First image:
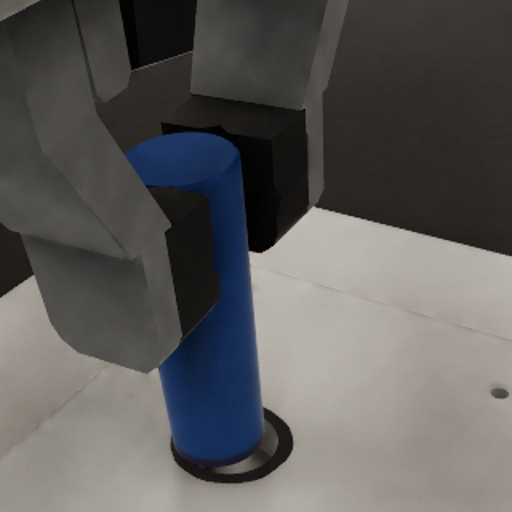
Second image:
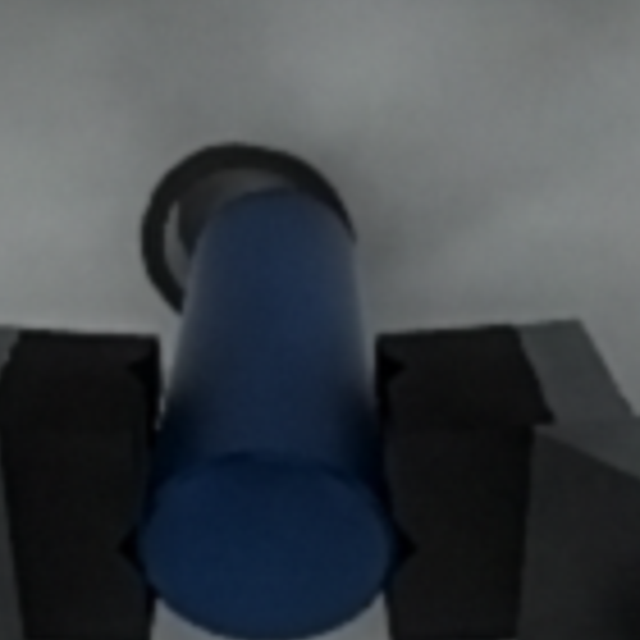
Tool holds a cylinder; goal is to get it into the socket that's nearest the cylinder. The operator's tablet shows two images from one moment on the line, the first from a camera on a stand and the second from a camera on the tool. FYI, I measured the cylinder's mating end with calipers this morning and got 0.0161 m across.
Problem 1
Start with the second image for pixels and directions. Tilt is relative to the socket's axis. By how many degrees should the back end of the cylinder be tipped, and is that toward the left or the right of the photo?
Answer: 4°, toward the left.
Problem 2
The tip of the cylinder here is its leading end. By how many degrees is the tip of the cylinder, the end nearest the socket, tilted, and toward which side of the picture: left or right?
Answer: 4° to the left
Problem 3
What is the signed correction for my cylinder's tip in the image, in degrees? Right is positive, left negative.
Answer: 4°
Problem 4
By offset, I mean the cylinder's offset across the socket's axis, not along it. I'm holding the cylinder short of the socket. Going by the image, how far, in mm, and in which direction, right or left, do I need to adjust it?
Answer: 3.1 mm, left
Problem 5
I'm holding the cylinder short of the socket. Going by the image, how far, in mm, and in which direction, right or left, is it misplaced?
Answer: 3.1 mm, right
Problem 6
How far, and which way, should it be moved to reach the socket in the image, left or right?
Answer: 3.1 mm left
